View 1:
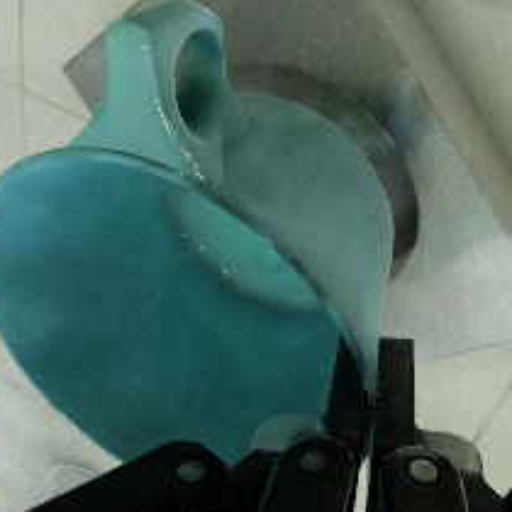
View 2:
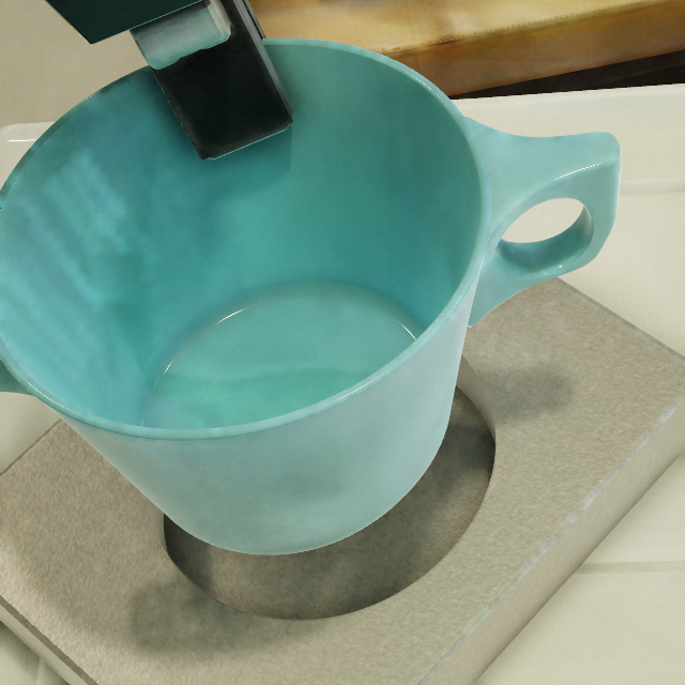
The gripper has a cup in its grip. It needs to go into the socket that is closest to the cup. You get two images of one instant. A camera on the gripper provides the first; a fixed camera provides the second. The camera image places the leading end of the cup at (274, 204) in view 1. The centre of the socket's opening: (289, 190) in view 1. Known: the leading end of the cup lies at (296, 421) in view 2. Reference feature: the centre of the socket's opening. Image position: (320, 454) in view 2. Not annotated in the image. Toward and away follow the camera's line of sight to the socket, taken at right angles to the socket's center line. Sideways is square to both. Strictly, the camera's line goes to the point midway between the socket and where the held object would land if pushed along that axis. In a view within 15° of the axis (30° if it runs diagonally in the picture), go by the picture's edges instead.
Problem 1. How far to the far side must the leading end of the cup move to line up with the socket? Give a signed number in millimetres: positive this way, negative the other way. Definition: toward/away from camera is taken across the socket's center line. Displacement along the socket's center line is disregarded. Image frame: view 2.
-2.0
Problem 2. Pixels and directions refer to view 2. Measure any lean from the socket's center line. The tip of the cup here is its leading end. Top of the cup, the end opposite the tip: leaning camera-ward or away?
Away
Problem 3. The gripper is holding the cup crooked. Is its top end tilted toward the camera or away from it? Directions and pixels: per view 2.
away
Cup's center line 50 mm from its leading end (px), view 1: (184, 320)
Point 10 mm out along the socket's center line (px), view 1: (272, 207)
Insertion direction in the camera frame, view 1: [0.43, -0.49, 0.76]
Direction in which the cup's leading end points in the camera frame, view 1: [0.36, -0.51, 0.78]
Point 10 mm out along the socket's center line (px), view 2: (313, 430)
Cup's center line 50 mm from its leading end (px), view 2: (251, 269)
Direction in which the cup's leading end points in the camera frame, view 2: [0.15, 0.61, 0.78]
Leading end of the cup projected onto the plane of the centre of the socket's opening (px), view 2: (305, 450)
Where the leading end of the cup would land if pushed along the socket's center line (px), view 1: (294, 183)
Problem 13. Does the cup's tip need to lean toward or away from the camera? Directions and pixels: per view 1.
It needs to lean toward the camera.
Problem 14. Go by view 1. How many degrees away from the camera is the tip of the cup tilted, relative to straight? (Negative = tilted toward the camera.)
2°
